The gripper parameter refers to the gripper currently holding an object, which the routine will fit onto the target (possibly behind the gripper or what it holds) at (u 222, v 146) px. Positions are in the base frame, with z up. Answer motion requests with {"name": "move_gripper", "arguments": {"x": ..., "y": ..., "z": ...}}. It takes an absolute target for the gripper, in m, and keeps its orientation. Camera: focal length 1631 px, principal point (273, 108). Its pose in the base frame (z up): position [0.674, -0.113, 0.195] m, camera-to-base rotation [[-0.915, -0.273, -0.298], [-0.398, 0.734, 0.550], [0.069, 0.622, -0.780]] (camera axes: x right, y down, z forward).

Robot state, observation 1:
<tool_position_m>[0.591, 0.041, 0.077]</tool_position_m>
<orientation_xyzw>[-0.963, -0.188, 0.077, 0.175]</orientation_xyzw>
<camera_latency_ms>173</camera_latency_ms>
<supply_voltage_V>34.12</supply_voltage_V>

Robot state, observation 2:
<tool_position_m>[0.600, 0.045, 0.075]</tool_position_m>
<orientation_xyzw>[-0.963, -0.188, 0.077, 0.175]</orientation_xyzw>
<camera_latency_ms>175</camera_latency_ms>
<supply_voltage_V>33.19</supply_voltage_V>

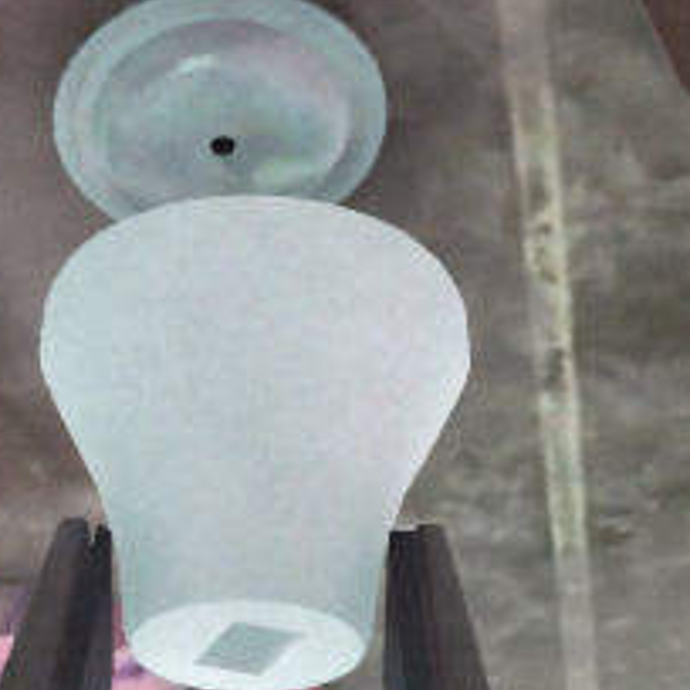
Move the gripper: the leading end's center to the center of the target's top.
{"name": "move_gripper", "arguments": {"x": 0.606, "y": 0.039, "z": 0.047}}
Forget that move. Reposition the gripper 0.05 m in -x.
{"name": "move_gripper", "arguments": {"x": 0.550, "y": 0.045, "z": 0.075}}
